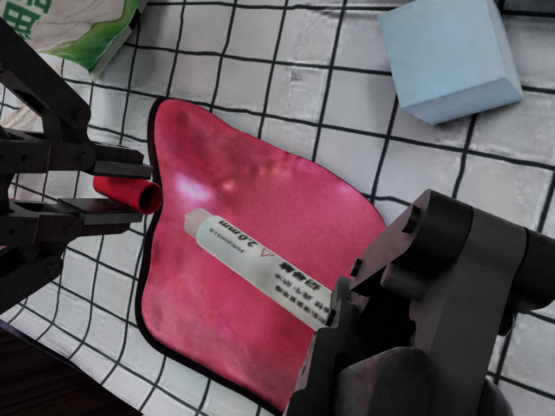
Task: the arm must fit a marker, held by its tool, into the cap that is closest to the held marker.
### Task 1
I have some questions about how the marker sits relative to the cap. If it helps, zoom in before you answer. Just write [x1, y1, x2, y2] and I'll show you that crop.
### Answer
[50, 140, 280, 370]
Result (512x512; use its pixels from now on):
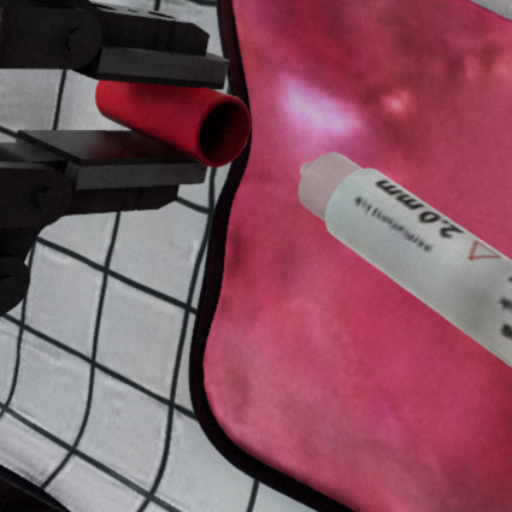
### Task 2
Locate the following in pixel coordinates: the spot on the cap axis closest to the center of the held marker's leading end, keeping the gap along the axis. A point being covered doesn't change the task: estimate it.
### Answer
(332, 175)
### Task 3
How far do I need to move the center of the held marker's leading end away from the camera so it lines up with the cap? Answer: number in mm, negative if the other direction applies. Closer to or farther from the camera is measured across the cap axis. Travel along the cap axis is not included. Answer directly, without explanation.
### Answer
9.3
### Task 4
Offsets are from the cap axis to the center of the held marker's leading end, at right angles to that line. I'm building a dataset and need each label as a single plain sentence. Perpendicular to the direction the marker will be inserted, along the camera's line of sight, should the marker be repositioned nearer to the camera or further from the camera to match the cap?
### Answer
It should be repositioned further from the camera.
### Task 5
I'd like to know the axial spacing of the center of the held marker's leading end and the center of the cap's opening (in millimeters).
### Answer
32.6 mm
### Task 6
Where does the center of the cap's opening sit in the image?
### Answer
(223, 132)
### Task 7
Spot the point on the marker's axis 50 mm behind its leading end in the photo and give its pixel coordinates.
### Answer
(483, 292)
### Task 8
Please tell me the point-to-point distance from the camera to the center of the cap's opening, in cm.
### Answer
26.4 cm
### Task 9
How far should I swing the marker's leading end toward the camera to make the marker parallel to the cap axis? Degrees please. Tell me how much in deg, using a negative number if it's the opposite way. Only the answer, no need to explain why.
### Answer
1
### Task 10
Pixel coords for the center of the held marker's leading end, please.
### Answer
(303, 166)
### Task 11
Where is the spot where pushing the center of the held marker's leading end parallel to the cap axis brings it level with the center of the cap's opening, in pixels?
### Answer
(194, 123)
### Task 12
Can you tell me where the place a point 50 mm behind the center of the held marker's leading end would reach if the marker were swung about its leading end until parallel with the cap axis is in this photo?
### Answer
(507, 247)
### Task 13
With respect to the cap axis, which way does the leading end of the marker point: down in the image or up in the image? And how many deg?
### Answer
up, 10°
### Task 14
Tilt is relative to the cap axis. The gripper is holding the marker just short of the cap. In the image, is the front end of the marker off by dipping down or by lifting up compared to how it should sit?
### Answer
up
